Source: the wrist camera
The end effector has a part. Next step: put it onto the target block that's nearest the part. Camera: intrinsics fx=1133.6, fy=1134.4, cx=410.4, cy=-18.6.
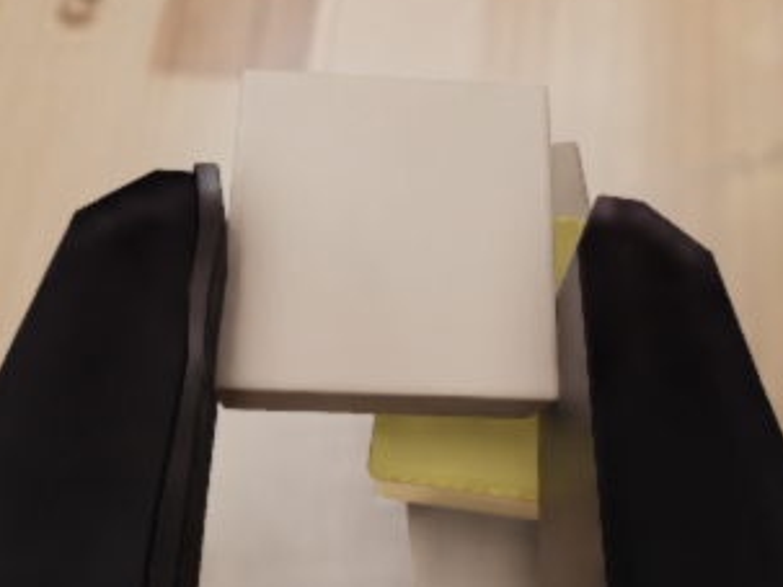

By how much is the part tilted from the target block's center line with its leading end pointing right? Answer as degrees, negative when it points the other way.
-6
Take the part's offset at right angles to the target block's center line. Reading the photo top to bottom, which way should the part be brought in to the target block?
Toward the bottom
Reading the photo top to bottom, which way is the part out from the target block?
Toward the top
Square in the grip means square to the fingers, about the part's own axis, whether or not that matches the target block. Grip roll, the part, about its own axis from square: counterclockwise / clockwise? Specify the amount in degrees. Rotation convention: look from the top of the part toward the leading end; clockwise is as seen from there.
2° counterclockwise
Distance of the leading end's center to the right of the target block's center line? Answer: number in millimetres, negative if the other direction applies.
-14.9
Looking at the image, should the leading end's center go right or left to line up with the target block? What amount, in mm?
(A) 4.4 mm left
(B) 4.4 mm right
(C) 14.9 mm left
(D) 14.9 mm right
D
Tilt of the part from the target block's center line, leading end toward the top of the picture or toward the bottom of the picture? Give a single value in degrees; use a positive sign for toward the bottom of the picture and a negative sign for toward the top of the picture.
-1
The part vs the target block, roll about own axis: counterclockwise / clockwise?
counterclockwise
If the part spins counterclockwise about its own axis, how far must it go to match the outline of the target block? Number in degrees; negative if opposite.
-6
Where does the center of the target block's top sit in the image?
(532, 347)
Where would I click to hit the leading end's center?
(381, 261)
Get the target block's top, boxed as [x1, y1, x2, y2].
[363, 193, 685, 523]
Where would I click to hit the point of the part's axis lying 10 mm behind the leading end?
(389, 236)
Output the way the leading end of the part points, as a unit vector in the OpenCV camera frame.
[-0.10, 0.46, 0.88]
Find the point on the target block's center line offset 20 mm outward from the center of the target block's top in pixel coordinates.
(553, 302)
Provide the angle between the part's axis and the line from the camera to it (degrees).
14
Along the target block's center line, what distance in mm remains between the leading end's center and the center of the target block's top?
Unclear when looking along the axis: probably 0 to 12 mm. A look from the side would settle it.
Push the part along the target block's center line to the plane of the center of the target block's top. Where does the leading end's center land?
(382, 266)
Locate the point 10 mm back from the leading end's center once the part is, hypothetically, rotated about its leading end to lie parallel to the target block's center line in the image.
(378, 234)
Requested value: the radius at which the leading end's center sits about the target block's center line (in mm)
17.0
